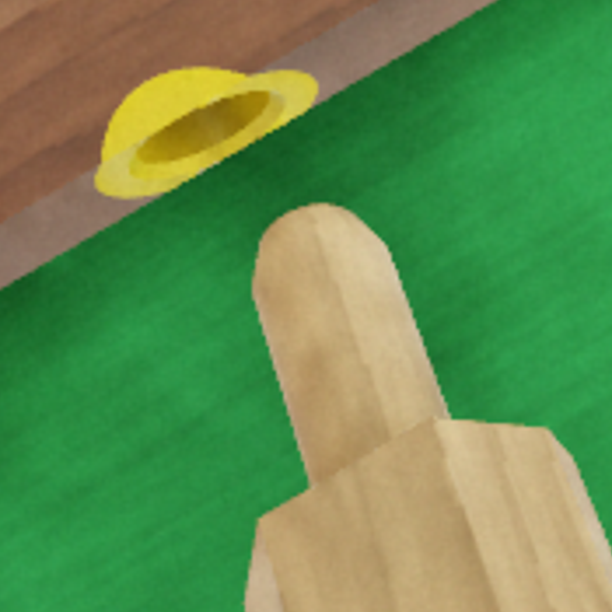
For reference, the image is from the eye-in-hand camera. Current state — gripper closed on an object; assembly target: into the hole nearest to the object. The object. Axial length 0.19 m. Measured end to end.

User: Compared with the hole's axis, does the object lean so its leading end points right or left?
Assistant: Right
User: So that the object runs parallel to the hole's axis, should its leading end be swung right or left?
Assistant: Left
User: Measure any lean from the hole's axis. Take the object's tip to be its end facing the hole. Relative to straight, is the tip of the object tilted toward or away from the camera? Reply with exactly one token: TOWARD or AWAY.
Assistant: AWAY
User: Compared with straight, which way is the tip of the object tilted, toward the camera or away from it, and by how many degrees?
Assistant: Away from the camera, 31°
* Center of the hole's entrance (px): [206, 134]
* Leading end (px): [310, 242]
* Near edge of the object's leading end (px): [294, 200]
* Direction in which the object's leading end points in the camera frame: [-0.26, -0.66, 0.71]
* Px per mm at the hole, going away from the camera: 5.5
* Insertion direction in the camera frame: [-0.43, -0.87, 0.24]
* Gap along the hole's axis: 8.6 mm
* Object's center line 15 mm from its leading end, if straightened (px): [424, 477]
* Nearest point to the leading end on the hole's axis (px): [269, 263]
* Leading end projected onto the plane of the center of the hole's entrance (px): [248, 113]
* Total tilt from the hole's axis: 32°
